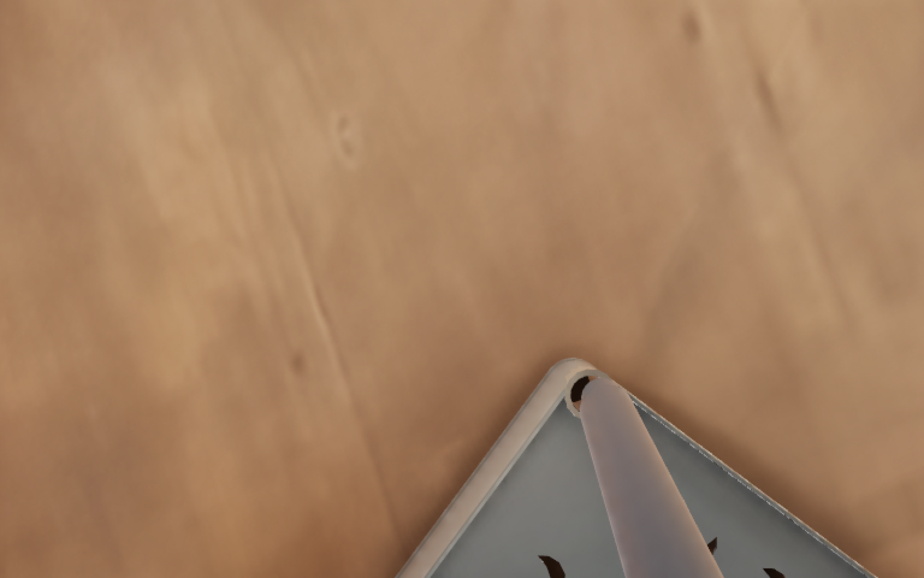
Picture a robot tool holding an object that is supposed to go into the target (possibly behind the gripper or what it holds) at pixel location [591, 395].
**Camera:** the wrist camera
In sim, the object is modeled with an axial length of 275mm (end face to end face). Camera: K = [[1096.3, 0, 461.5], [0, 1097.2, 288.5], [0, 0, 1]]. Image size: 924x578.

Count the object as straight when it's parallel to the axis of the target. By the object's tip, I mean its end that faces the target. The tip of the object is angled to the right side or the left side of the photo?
It is angled to the right side.
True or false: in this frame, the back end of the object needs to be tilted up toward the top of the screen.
True
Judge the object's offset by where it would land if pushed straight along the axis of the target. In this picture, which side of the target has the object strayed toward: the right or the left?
It has strayed toward the right.
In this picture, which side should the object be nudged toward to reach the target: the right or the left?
It should be nudged toward the left.
